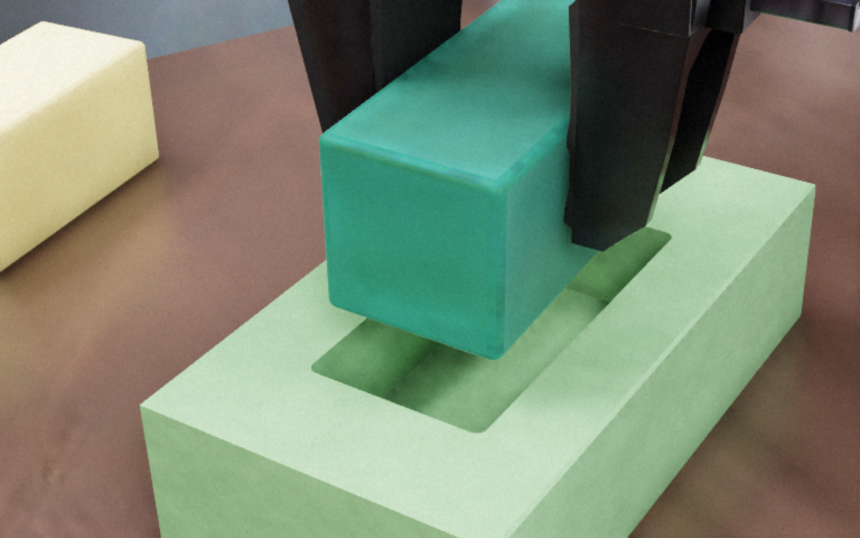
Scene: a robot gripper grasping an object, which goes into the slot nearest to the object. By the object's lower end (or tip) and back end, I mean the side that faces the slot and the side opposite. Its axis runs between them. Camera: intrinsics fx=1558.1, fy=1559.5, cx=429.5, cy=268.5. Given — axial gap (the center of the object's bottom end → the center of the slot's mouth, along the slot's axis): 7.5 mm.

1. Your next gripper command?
Turn the object 2 degrees clockwise, as seen from its back end. Move the object 1.2 mm left and 5.8 mm towards the camera. Then push it straight in.
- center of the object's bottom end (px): [508, 237]
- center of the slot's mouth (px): [501, 298]
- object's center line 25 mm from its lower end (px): [511, 94]
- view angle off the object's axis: 58 degrees
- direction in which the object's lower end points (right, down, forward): [0.01, 0.84, 0.55]
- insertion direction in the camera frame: [0.03, 0.84, 0.54]
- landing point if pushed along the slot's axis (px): [508, 278]
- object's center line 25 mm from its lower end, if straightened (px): [508, 93]
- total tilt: 1 degree
